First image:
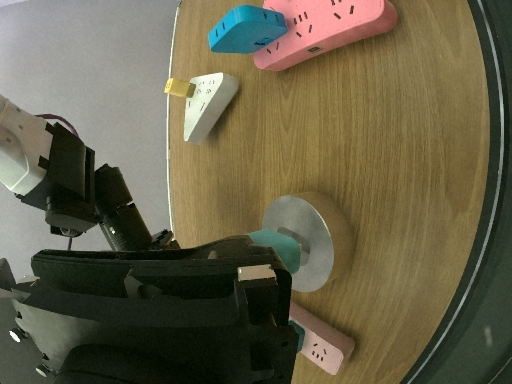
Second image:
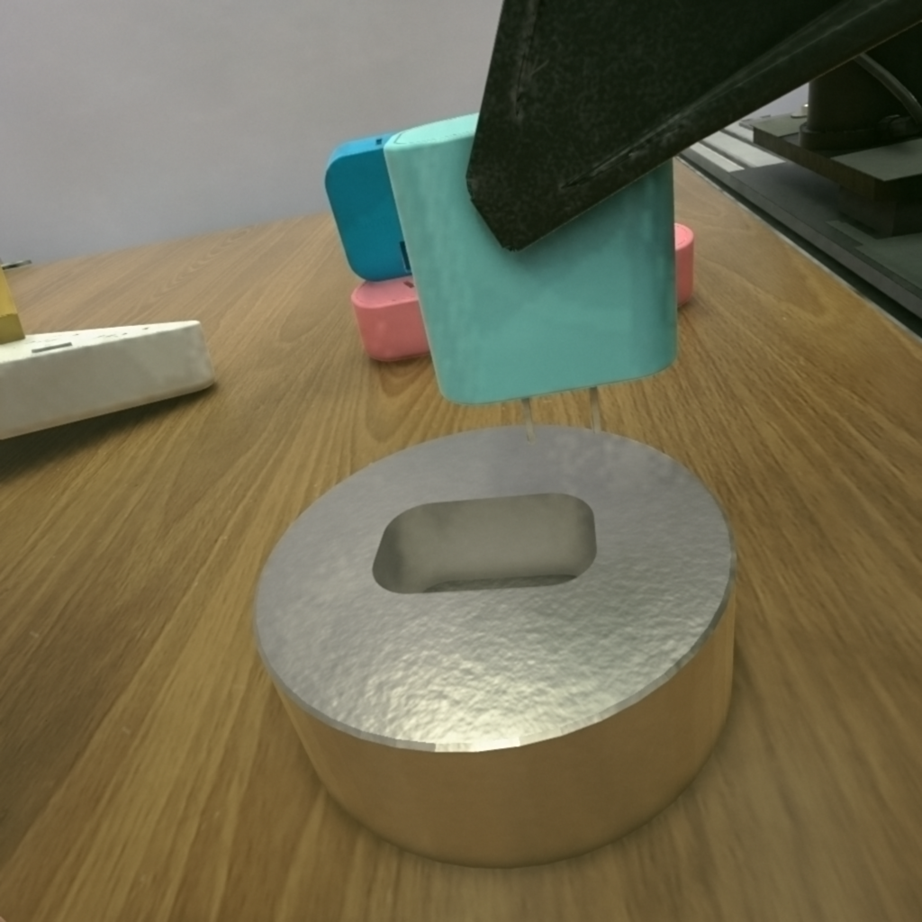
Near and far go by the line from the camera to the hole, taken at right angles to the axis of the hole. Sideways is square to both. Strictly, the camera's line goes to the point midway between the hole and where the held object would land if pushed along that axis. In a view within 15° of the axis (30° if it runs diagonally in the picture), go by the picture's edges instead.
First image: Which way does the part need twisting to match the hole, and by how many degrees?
Clockwise, 6°

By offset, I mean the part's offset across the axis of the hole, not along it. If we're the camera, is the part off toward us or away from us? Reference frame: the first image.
toward us
